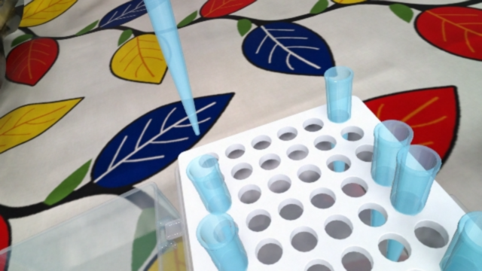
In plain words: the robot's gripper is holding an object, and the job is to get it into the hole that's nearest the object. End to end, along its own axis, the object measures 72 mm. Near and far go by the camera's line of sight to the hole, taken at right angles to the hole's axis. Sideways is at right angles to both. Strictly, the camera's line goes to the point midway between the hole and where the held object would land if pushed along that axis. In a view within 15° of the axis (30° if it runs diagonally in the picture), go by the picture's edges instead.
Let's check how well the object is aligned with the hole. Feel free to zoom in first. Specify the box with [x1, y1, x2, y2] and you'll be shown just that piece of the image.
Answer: [130, 40, 290, 200]
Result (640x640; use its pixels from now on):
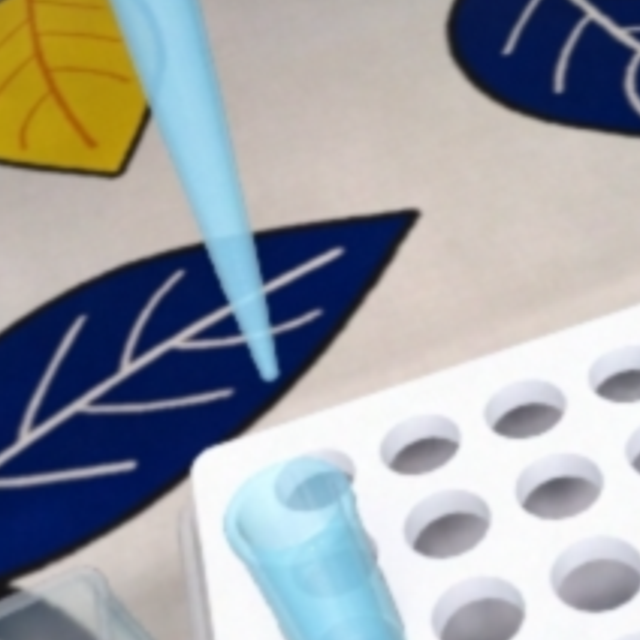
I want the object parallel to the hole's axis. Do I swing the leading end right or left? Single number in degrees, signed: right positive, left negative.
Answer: +5
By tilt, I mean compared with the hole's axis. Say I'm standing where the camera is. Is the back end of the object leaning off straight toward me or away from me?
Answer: Away
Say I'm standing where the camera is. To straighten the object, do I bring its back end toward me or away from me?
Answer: Toward
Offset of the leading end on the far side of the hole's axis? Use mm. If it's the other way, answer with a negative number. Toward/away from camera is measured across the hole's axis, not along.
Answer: +2
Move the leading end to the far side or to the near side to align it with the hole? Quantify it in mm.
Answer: near side, 2 mm
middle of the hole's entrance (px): [314, 477]
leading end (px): [270, 375]
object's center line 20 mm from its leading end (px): [209, 175]
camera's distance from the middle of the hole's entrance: 12.0 cm
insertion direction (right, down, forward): [0.21, 0.69, 0.69]
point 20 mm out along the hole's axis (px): [247, 325]
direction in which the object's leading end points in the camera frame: [0.17, 0.80, 0.58]
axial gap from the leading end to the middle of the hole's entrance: 13 mm
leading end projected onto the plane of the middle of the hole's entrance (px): [310, 466]
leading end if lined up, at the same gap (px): [274, 386]
